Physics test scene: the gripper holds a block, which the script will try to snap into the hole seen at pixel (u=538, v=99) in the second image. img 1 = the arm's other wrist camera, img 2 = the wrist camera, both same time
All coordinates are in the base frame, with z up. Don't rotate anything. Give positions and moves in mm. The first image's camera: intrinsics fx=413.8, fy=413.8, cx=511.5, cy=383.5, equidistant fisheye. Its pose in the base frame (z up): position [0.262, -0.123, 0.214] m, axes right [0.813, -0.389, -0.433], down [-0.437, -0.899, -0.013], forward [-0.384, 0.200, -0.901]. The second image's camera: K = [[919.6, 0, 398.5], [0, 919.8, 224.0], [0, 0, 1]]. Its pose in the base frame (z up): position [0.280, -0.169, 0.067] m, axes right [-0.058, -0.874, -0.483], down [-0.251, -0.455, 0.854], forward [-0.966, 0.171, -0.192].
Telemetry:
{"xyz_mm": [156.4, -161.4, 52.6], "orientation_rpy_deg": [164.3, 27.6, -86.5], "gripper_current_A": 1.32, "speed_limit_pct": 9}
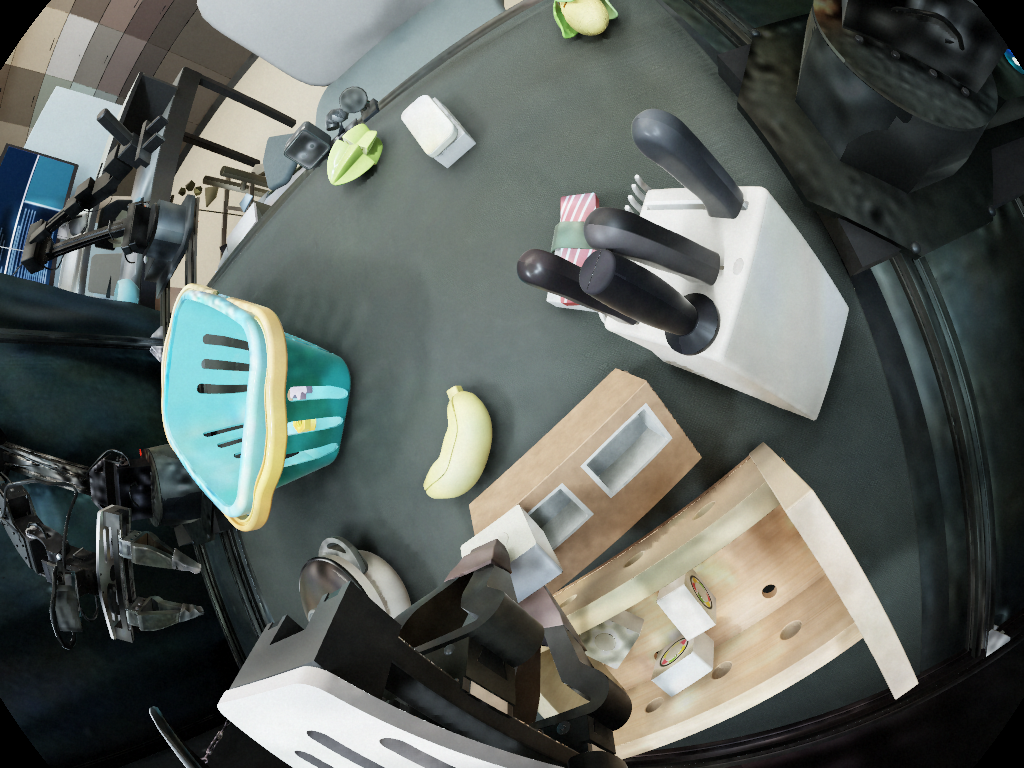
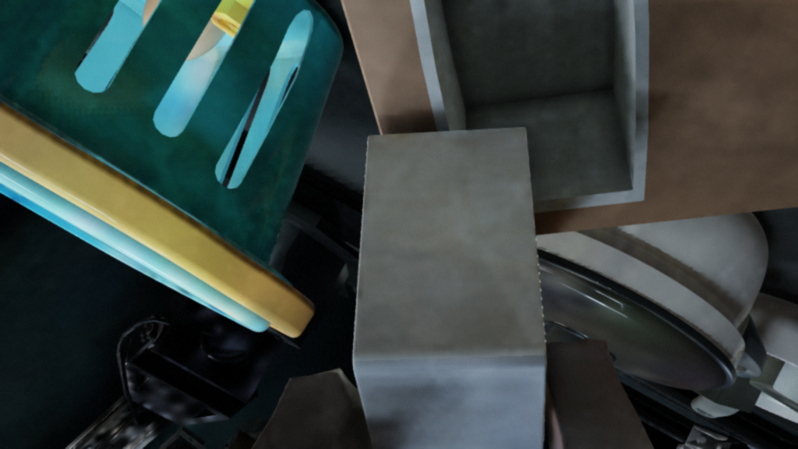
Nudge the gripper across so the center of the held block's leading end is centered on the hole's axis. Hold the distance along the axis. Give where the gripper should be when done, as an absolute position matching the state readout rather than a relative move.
[174.9, -167.3, 39.2]
